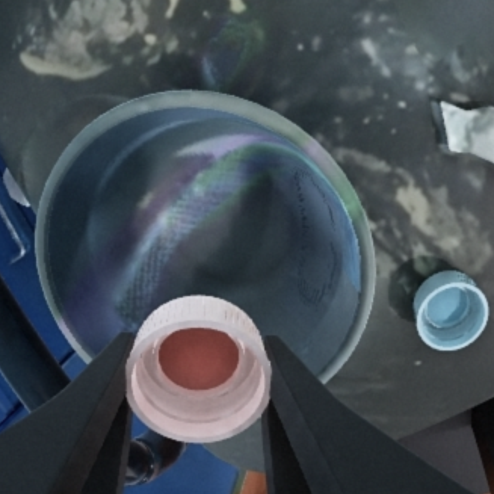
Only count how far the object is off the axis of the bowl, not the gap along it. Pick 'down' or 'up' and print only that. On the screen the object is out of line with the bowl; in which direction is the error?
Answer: down
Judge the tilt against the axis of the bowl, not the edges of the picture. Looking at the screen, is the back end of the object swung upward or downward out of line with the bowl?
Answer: upward
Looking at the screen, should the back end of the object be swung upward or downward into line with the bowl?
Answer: downward
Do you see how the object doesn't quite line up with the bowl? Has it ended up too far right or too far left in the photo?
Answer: It's ended up too far right.
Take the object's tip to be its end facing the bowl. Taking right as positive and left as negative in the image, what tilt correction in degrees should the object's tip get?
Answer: 15°
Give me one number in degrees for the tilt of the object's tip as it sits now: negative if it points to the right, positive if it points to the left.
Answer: +15°
